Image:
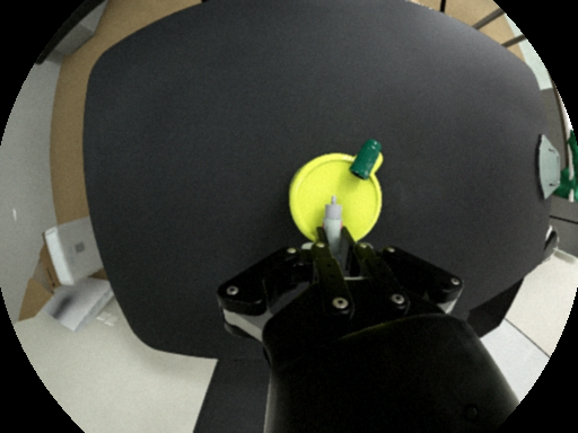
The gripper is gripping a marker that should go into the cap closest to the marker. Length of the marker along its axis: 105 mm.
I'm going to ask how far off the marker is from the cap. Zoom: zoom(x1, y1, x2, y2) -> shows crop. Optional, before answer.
zoom(260, 140, 400, 280)
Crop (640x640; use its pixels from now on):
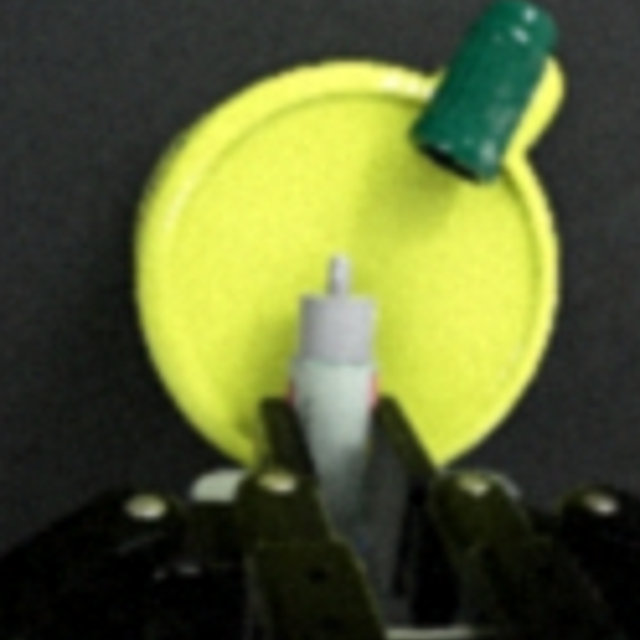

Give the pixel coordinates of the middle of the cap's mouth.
[447, 162]

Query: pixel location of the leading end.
[340, 253]

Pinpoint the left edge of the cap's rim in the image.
[411, 142]

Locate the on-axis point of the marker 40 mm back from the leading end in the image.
[327, 474]

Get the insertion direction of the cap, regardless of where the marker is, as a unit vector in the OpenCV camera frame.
[0.48, -0.86, -0.18]

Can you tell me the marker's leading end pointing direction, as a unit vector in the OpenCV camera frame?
[0.03, -0.99, -0.13]

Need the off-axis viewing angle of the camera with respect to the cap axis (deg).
81°

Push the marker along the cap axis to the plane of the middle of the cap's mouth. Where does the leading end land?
[407, 134]

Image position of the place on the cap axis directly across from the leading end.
[381, 278]

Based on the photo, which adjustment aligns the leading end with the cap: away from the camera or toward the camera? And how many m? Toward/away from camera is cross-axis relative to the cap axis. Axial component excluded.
Hard to tell from this view: somewhere between 0.002 m toward and 0.022 m away. I'd look again from closer, or from another side.

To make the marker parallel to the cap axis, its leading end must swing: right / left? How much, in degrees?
right, 27°

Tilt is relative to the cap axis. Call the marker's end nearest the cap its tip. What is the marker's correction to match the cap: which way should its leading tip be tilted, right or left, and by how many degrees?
Right, 27 degrees

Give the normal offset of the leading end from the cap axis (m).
0.010 m
